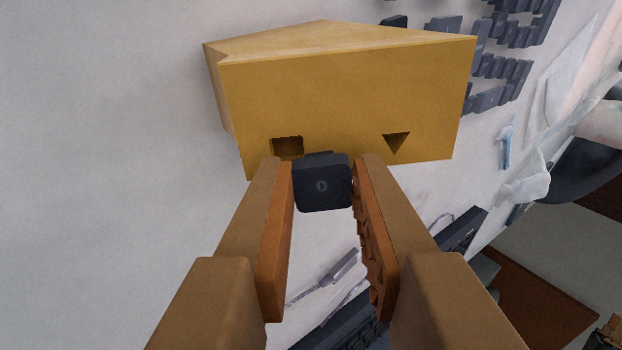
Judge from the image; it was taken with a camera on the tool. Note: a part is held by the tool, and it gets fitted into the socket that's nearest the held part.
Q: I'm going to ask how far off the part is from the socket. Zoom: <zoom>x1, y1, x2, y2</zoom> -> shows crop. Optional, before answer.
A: <zoom>240, 80, 400, 240</zoom>
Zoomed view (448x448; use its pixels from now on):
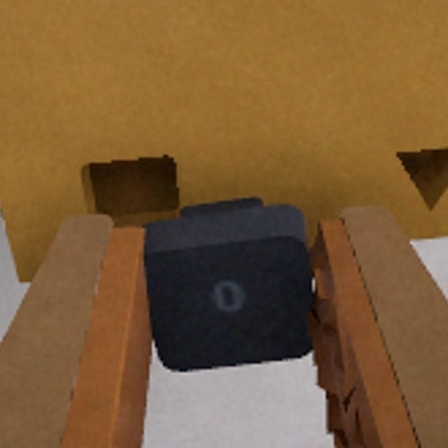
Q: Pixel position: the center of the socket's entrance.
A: (132, 203)
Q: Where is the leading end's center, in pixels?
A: (225, 235)
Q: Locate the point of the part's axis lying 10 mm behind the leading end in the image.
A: (228, 298)
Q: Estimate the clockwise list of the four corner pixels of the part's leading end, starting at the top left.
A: (177, 207), (262, 195), (271, 262), (192, 272)
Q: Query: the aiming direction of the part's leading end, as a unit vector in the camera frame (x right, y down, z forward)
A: [0.00, -0.62, 0.79]
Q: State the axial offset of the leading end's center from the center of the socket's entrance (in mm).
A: 1.3
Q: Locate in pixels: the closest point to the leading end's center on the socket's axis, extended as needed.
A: (132, 208)
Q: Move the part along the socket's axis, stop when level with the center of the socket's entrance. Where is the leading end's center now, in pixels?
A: (224, 229)
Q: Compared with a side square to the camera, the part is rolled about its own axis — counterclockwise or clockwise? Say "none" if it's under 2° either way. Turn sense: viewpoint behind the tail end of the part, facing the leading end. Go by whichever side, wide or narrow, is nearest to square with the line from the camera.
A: Counterclockwise
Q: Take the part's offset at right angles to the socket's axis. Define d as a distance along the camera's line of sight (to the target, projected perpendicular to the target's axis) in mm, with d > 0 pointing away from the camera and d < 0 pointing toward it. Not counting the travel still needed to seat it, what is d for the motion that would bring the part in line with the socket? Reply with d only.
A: -4.0
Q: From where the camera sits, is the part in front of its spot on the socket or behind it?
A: behind
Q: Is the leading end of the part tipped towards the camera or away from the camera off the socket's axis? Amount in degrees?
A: 6.8° towards
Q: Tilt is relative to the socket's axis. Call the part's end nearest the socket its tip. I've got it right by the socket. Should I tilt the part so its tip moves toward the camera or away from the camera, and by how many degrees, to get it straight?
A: Tip away from the camera, 6.8°
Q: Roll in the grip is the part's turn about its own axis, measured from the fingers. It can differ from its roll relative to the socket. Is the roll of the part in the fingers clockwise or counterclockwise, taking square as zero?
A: Counterclockwise
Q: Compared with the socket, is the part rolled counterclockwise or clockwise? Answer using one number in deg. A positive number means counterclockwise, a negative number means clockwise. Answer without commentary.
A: 4.6
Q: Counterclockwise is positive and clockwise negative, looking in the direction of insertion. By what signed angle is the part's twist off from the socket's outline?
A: +4.6°
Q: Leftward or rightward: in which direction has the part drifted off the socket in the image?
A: Rightward
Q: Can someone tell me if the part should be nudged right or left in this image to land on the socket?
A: It should be nudged left.
